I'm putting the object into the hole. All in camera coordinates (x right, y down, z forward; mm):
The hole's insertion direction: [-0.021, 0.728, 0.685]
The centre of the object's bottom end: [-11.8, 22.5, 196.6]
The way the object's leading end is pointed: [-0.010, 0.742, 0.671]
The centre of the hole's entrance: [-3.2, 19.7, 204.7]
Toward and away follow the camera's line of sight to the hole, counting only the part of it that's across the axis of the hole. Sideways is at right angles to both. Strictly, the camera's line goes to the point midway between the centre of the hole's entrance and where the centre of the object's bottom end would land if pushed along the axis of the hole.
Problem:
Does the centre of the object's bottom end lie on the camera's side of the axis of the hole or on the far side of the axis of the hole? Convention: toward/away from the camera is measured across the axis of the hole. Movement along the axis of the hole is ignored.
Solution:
Camera's side

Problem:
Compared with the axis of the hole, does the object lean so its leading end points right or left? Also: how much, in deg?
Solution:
Right, 1°

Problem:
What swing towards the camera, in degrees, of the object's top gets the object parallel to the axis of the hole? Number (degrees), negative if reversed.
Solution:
1

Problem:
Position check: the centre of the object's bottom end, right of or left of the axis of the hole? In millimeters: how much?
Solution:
Left, 9 mm
